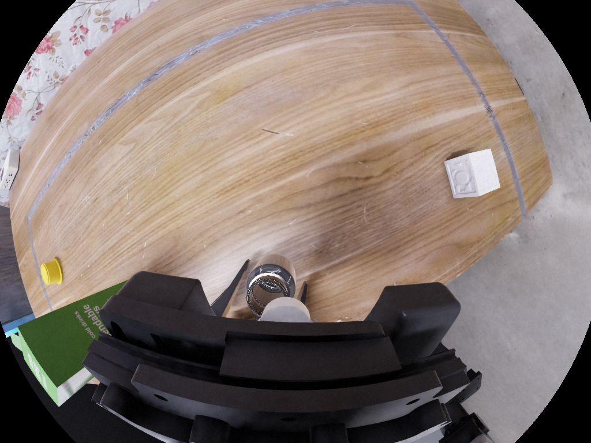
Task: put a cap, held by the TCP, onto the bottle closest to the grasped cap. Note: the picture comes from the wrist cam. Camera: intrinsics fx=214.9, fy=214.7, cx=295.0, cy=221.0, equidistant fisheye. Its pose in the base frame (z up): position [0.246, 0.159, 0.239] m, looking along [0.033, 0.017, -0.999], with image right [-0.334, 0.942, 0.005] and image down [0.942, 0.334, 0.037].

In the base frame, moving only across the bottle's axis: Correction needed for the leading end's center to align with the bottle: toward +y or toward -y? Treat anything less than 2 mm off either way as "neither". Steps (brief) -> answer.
Move to the right ≈ -17.7 mm, along [-0.15, 0.99, 0.00]
Move away from the viewer ≈ -9.7 mm, along [0.99, 0.15, 0.00]
y: -17.7 × 0.99 + -9.7 × 0.15 = -19.0 mm
Final answer: -y
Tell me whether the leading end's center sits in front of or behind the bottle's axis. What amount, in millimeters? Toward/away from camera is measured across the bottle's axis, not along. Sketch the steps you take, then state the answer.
Leading end at x=286, y=318, bottle at x=266, y=300
Gap along the axis ≈ 6.8 mm
Pushed straight on, it lands at x=286, y=315
Its miss has a component of 10.6 px away from the viewer
Scale that way ≈ 1.1 px/mm
Offset = 10.6 / 1.1 = 9.6 mm
Final answer: 9.6 mm behind
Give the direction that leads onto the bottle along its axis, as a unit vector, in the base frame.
[0.00, 0.00, -1.00]
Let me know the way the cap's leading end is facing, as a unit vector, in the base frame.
[0.07, 0.03, -1.00]
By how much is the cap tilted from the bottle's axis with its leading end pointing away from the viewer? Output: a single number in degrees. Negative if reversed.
+4
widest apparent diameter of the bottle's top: 42 px
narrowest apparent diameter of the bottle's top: 37 px
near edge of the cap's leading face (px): x=290, y=297
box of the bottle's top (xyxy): [246, 281, 287, 318]
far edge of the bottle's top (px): x=263, y=318
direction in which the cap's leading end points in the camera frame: [0.00, 0.04, 1.00]
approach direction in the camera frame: [0.00, -0.04, 1.00]
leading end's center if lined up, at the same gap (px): x=265, y=303
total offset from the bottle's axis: 20.2 mm
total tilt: 4°
